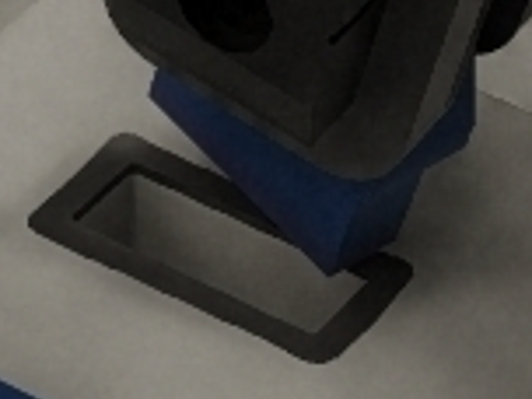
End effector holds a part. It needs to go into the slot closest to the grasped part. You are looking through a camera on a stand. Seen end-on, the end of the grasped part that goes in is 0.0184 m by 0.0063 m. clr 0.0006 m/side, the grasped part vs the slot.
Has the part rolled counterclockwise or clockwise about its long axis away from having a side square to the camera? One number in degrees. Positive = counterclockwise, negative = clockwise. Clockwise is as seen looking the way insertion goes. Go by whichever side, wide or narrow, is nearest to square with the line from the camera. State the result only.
-33
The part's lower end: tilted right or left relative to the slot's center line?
Left
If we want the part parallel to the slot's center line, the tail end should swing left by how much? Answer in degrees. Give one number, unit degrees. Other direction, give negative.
+11
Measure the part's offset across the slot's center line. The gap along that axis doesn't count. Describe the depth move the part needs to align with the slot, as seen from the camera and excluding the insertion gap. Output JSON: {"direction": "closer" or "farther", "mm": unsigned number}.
{"direction": "closer", "mm": 4.7}
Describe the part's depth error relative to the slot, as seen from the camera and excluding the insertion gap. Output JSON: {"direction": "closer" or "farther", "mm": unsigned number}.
{"direction": "farther", "mm": 4.7}
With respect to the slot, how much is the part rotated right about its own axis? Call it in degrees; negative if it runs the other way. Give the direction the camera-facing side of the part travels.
-13
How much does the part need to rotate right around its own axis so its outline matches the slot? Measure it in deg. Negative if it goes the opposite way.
+13
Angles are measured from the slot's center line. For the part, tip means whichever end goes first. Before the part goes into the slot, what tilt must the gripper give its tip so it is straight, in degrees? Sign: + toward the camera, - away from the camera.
+7°
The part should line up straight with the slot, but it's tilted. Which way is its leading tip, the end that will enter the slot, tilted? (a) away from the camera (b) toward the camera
a
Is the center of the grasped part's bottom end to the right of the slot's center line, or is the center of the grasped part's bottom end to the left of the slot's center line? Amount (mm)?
Right, 3.0 mm
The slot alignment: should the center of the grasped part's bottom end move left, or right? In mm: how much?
Left, 3.0 mm
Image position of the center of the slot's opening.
(221, 246)
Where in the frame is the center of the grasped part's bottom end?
(270, 167)
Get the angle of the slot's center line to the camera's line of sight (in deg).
48°
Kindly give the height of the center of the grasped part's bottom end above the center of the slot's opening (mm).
3.0 mm
